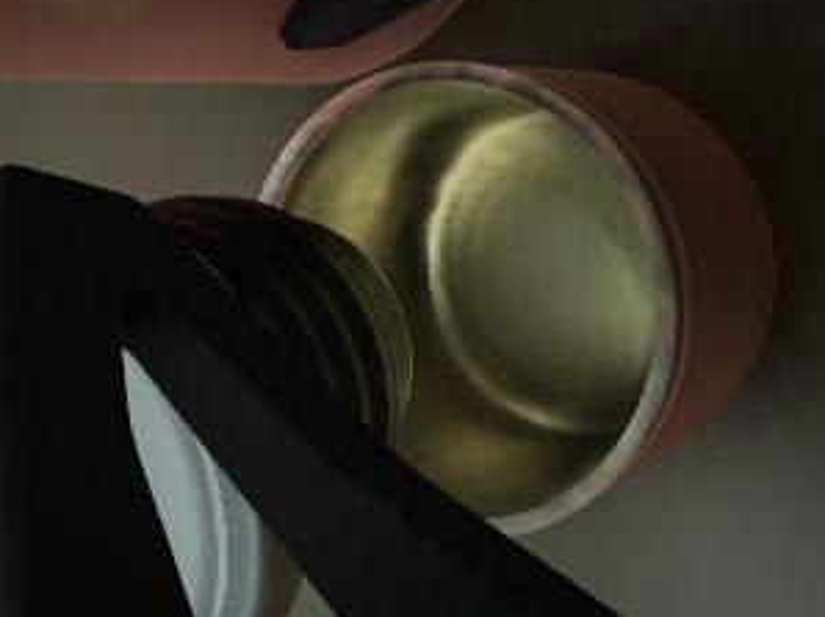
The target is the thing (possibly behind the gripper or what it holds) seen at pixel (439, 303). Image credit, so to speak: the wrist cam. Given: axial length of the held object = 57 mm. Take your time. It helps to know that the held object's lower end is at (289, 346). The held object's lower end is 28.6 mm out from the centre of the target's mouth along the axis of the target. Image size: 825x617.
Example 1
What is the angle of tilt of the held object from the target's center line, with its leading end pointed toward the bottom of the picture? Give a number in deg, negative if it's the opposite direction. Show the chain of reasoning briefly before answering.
Leading end at (289, 346)
30 mm back along its center line: (154, 416)
If it were straight, that would be at (128, 387)
The difference has a component of 34.2 px toward the bottom of the picture
At about 9.71 px/mm, that's 34.2 / 9.71 = 3.5 mm
Its back end leans asin(3.5 / 30) = 7° that way, so its leading end points toward the top of the picture
Answer: -7
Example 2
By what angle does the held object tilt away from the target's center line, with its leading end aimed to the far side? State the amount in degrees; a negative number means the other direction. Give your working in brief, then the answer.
If it were straight, the held object would be seen about 35° from end-on
It's seen about 31° from end-on
Its back end leans 35 - 31 = 4° to the near side, so its leading end points to the far side
Answer: 4
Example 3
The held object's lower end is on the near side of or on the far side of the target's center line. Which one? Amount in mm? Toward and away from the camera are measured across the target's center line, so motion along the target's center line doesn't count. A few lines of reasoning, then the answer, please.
Leading end at (289, 346), target at (439, 303)
Gap along the axis ≈ 28.6 mm
Pushed straight in, it lands at (408, 316)
Its miss has a component of 33.1 px to the far side
Scale that way ≈ 6.53 px/mm
Offset = 33.1 / 6.53 = 5.1 mm
Answer: 5.1 mm to the far side
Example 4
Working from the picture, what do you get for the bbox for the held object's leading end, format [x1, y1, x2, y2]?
[175, 213, 415, 475]
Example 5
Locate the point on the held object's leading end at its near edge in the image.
(407, 315)
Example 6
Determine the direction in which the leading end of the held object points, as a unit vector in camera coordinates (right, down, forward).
[0.49, -0.20, 0.85]
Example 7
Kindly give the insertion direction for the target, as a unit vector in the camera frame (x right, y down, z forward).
[0.58, -0.10, 0.81]
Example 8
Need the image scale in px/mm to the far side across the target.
6.6
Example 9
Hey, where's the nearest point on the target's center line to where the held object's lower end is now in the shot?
(322, 332)
